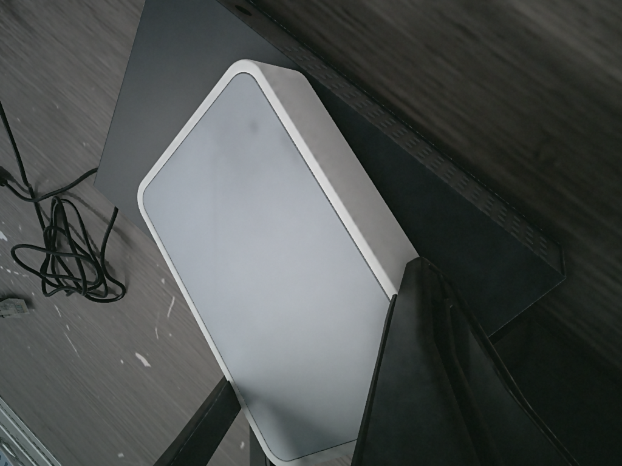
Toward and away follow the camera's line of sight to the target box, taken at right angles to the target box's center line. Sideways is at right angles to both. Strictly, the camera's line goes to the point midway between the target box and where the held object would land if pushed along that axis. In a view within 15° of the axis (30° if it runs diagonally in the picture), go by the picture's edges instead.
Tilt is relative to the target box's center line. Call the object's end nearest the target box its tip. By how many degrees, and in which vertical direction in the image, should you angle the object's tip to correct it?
12° up

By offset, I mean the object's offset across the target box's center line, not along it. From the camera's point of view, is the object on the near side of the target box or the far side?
The near side.

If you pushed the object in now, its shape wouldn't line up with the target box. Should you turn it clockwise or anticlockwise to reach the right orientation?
Turn it anticlockwise.

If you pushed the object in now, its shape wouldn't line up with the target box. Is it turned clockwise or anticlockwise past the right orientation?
It's turned clockwise past it.

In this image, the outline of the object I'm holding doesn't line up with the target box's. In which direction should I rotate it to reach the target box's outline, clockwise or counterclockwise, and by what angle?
Counterclockwise, 14°.

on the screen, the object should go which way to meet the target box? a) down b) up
b

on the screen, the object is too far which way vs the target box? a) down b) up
a

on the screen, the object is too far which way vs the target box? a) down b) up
a
